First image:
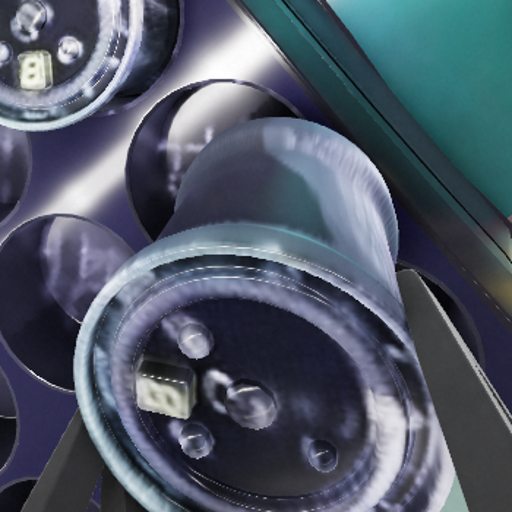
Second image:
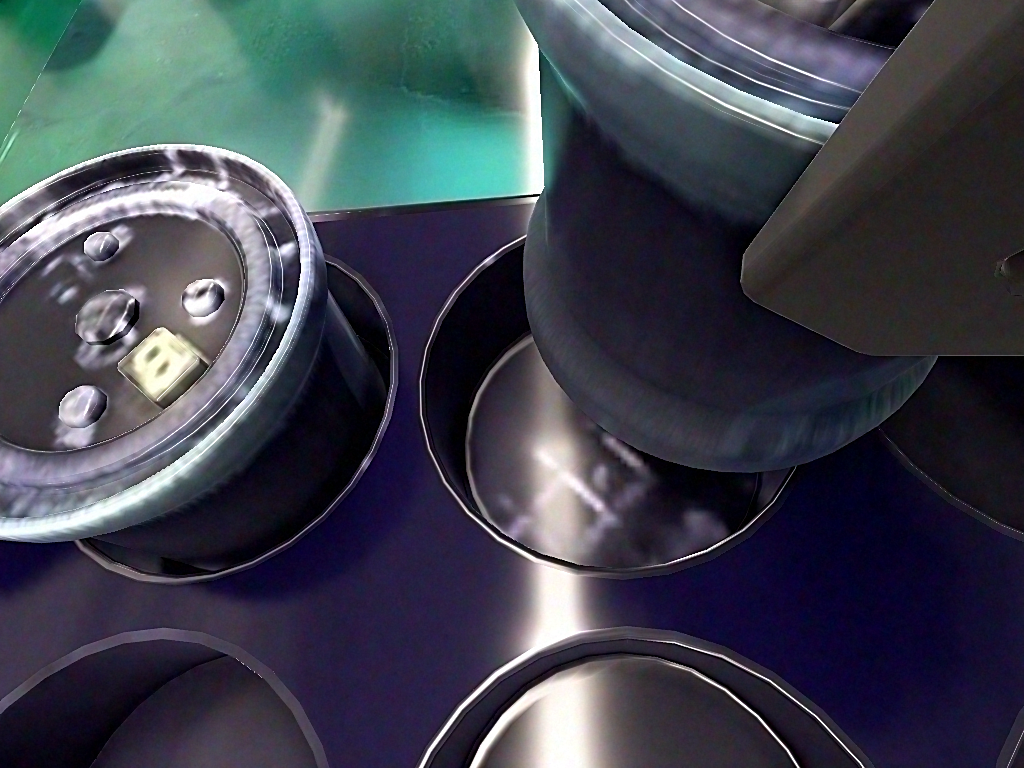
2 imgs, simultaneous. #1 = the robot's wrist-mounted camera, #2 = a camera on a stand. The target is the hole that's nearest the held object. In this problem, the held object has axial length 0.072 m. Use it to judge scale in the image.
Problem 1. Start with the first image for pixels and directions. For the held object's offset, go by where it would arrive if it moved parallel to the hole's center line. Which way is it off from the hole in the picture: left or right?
Right

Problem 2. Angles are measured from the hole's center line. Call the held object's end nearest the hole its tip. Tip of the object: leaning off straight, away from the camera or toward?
Toward

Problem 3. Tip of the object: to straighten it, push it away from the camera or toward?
Away
